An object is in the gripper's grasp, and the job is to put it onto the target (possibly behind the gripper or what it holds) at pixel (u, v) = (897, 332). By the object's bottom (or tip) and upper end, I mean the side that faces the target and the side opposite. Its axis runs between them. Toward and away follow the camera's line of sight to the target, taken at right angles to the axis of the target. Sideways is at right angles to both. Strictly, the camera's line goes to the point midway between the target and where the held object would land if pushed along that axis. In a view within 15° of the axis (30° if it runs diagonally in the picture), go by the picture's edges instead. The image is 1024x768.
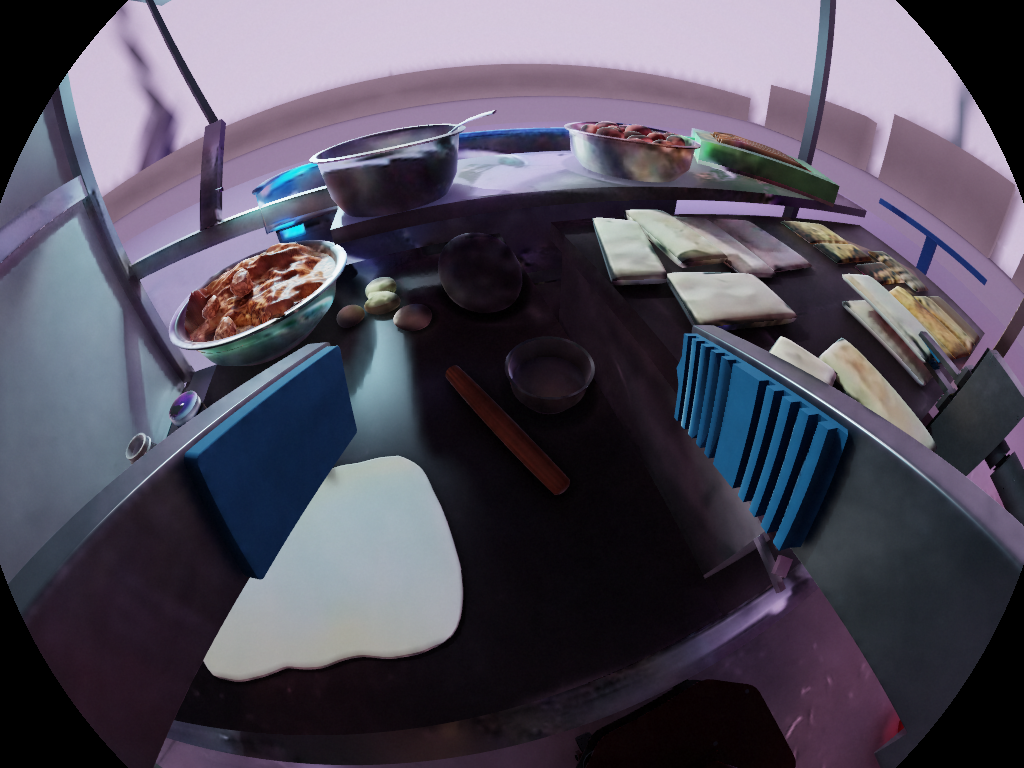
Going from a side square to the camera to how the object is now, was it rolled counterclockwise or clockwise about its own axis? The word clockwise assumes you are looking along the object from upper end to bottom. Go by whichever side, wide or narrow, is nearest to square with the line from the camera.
Clockwise
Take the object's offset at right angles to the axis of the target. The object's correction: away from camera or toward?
Away from the camera.
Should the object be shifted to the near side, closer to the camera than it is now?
No
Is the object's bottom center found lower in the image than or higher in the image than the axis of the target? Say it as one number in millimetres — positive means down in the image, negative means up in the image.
-18.1
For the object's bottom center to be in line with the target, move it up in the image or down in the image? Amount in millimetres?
18.1 mm down
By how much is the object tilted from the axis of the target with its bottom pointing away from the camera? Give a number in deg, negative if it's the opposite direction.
-1
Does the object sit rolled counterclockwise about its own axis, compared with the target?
No
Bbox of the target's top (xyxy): [856, 303, 932, 370]
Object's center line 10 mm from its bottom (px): (896, 311)
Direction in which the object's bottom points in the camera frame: [0.01, 0.68, 0.73]
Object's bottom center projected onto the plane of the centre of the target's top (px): (885, 329)
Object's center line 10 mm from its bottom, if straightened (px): (896, 311)
